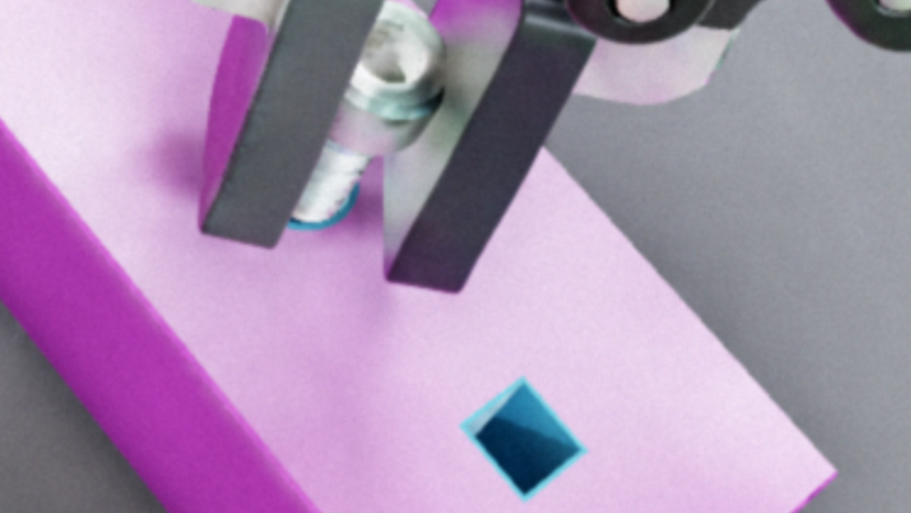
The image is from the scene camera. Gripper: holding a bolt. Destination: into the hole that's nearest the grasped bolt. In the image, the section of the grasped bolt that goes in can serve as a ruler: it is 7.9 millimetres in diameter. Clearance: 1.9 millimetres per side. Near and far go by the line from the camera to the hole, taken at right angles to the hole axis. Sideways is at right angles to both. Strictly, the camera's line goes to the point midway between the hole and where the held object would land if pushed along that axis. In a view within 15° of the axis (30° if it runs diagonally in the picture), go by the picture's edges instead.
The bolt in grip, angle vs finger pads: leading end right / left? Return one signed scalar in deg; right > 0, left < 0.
-2

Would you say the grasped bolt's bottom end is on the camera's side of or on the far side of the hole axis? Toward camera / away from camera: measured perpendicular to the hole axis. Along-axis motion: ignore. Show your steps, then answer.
Leading end at (304, 185), hole at (295, 171)
Gap along the axis ≈ 1.9 mm
Pushed straight in, it lands at (299, 195)
Its miss has a component of 18.8 px towards the camera
Scale that way ≈ 8.34 px/mm
Offset = 18.8 / 8.34 = 2.3 mm
So: camera's side
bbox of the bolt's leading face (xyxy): [265, 150, 343, 221]
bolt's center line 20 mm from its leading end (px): (376, 73)
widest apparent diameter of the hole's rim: 120 px
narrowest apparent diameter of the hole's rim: 97 px
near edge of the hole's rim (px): (269, 213)
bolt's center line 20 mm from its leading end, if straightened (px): (373, 73)
